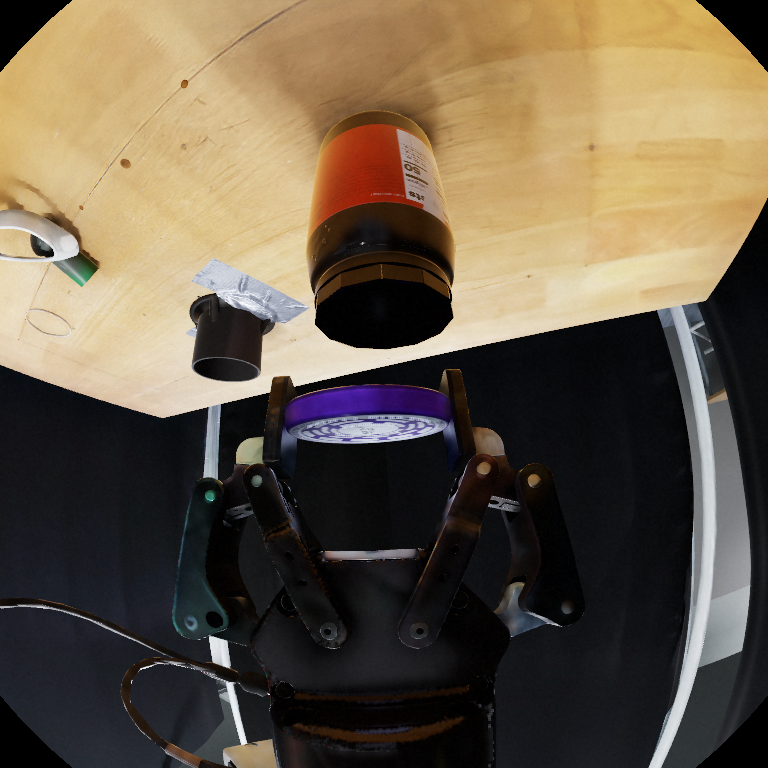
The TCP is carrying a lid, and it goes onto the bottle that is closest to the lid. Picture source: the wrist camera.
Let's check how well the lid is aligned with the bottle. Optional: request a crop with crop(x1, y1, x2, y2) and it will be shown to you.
crop(240, 210, 520, 490)
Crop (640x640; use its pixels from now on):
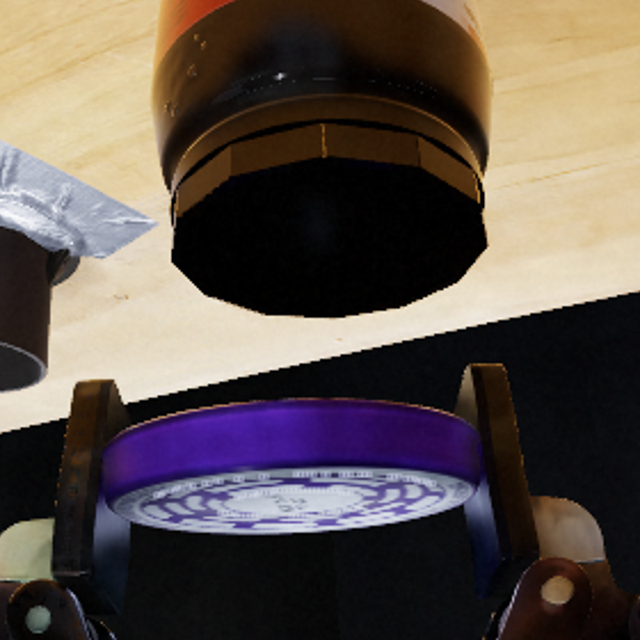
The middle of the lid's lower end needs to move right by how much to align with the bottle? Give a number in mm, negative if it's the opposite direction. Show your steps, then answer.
Leading end at (291, 455), bottle at (330, 253)
Gap along the axis ≈ 36.9 mm
Pushed straight on, it lands at (285, 270)
Its miss has a component of 45.9 px left
Scale that way ≈ 5.27 px/mm
Offset = 45.9 / 5.27 = 8.7 mm
=> 8.7
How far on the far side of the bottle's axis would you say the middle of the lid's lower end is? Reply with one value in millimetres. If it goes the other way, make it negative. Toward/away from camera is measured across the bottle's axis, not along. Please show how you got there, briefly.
Leading end at (291, 455), bottle at (330, 253)
Gap along the axis ≈ 36.9 mm
Pushed straight on, it lands at (285, 270)
Its miss has a component of 15.9 px away from the camera
Scale that way ≈ 2.55 px/mm
Offset = 15.9 / 2.55 = 6.2 mm
=> 6.2
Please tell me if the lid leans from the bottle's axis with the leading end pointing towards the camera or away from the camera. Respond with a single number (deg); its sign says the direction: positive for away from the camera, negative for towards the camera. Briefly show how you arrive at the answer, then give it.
If it were straight, the lid would be seen about 75° from end-on
It's seen about 76° from end-on
Its back end leans 76 - 75 = 1° away from the camera, so its leading end points towards the camera
=> -1
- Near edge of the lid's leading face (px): (281, 398)
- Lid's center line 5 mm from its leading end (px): (292, 483)
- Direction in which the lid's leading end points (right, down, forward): [-0.06, -0.95, 0.30]
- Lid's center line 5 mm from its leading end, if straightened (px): (292, 483)
